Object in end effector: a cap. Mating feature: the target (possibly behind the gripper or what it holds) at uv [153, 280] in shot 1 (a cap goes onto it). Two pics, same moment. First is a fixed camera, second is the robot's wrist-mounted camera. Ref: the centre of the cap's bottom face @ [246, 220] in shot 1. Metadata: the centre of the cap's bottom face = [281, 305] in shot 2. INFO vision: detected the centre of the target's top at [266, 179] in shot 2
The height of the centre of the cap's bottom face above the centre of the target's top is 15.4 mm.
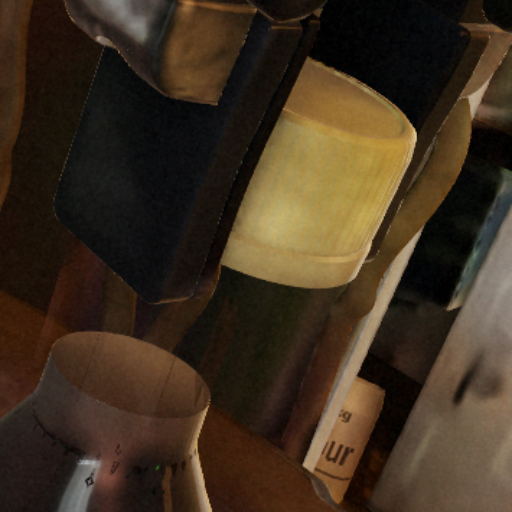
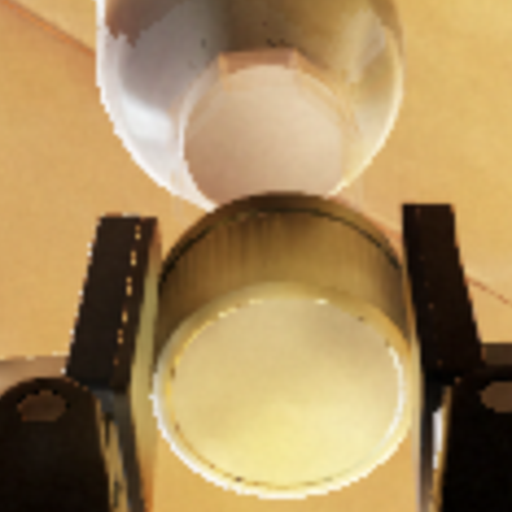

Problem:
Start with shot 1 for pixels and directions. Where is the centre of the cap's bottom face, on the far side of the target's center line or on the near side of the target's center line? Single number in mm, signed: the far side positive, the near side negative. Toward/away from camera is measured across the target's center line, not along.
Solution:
-6.6
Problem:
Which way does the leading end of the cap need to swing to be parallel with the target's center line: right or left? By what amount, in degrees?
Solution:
Right, 1.3°
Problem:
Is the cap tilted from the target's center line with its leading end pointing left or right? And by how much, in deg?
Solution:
Left, 1.3°
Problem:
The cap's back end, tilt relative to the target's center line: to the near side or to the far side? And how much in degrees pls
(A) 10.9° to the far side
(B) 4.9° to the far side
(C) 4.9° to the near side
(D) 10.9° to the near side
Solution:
C
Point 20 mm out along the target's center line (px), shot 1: [197, 153]
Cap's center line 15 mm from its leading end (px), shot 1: [287, 120]
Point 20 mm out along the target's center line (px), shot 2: [276, 241]
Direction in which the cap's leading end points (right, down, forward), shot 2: [-0.01, -0.36, 0.93]
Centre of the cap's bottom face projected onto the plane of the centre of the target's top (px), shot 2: [273, 253]
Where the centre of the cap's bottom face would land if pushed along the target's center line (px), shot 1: [208, 319]
